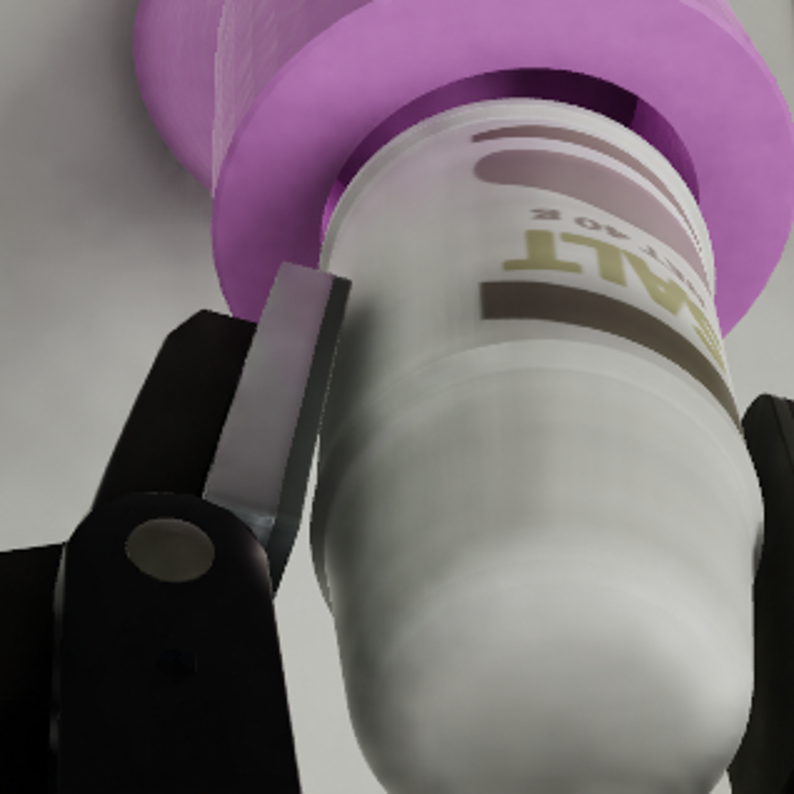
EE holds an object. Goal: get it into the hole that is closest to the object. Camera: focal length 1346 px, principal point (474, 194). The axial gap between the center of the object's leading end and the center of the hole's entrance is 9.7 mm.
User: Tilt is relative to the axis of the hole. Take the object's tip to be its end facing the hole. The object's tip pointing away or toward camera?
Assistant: away
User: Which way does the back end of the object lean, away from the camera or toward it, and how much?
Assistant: Toward the camera, 16 degrees.
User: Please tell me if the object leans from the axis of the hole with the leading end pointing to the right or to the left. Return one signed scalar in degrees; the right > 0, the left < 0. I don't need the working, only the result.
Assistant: 4
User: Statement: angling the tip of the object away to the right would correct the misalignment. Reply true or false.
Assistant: false
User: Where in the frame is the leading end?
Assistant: (515, 283)
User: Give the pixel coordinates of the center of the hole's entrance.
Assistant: (512, 233)
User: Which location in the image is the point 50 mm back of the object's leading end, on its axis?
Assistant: (537, 546)
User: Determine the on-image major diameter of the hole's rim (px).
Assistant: 383 px
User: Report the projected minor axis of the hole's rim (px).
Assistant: 298 px
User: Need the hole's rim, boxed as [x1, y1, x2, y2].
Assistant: [322, 69, 699, 373]
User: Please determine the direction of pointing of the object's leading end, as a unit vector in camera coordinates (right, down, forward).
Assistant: [-0.01, -0.37, 0.93]
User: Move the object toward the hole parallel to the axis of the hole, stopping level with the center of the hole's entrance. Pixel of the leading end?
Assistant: (502, 233)
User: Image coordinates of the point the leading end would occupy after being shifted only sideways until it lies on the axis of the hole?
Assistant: (526, 283)
